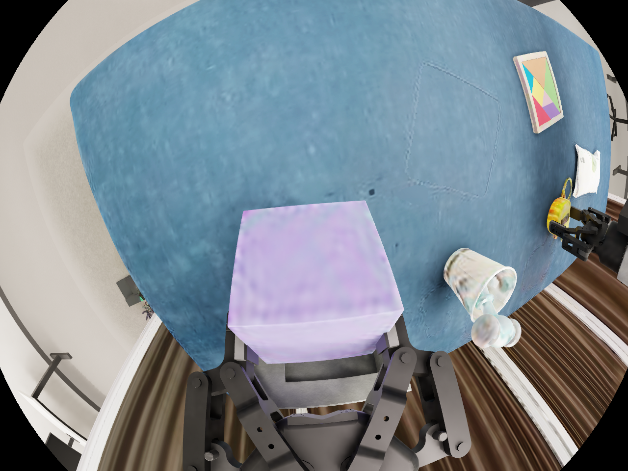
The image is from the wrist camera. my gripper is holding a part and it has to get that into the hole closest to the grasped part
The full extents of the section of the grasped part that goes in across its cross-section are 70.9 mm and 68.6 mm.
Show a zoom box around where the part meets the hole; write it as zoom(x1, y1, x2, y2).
zoom(190, 190, 460, 460)
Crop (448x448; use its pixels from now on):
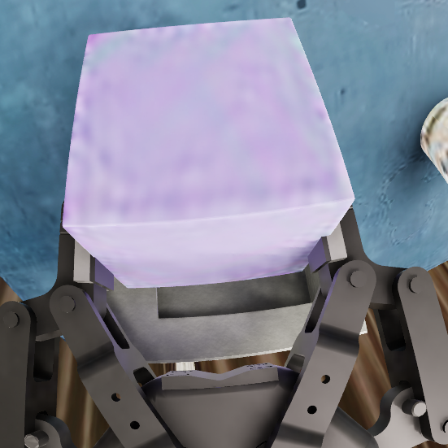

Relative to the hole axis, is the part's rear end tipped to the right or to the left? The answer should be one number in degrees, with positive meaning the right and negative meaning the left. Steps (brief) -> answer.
Leading end at x=207, y=206
50 mm back along its center line: x=201, y=146
If it were straight, that would be at x=221, y=146
The difference has a component of 18.7 px to the left
At about 3.08 px/mm, that's 18.7 / 3.08 = 6.1 mm
Its rear end leans asin(6.1 / 50) = 7° that way, so its leading end points to the right
Answer: -7

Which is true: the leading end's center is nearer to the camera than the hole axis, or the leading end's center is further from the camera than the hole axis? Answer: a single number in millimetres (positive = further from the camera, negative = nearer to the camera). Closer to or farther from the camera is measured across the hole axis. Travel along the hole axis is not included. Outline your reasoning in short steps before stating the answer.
Leading end at x=207, y=206, hole at x=235, y=237
Gap along the axis ≈ 12.2 mm
Pushed straight in, it lands at x=205, y=217
Its miss has a component of 9.7 px further from the camera
Scale that way ≈ 2.01 px/mm
Offset = 9.7 / 2.01 = 4.8 mm
Answer: 4.8

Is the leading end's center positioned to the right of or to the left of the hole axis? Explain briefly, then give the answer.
Leading end at x=207, y=206, hole at x=235, y=237
Gap along the axis ≈ 12.2 mm
Pushed straight in, it lands at x=205, y=217
Its miss has a component of 35.0 px to the left
Scale that way ≈ 2.2 px/mm
Offset = 35.0 / 2.2 = 15.9 mm
Answer: left

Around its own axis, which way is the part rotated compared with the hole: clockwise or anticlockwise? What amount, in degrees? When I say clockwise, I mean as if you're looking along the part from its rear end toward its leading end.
0 degrees

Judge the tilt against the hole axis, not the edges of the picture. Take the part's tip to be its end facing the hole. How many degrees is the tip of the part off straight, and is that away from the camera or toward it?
3°, away from the camera

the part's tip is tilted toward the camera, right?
no

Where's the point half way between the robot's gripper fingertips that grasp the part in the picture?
x=202, y=176

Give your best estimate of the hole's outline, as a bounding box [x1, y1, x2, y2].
[152, 165, 325, 318]

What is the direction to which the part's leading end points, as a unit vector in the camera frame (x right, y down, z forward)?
[0.05, 0.67, 0.74]

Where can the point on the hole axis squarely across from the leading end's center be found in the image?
x=239, y=228

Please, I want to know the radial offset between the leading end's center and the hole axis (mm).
16.6 mm
